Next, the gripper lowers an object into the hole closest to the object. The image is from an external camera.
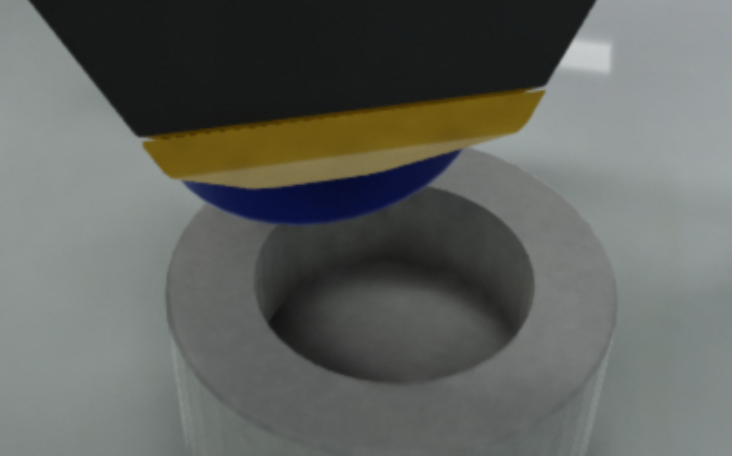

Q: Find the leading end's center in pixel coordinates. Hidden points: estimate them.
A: (323, 118)

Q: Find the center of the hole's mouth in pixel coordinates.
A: (395, 274)

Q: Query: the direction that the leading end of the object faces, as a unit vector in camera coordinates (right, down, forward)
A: [0.06, 0.68, 0.73]

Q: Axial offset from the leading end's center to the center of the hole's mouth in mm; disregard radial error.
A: 33 mm

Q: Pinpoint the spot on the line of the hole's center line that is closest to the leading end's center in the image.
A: (403, 110)

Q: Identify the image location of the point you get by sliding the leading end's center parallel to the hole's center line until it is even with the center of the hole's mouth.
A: (325, 284)

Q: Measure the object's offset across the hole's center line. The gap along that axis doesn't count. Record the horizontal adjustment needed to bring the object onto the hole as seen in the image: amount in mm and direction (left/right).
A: 11 mm right

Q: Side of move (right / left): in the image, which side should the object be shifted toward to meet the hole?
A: Right

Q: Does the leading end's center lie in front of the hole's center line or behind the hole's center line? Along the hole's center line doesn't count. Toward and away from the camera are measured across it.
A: in front

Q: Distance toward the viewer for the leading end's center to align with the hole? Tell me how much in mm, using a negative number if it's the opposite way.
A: -2

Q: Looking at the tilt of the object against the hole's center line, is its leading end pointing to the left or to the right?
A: right

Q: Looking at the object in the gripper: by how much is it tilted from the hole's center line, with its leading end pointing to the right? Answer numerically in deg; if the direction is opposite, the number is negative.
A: 8

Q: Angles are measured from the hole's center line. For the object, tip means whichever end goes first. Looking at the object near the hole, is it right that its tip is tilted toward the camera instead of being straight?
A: No

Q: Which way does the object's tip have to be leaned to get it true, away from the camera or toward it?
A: Toward
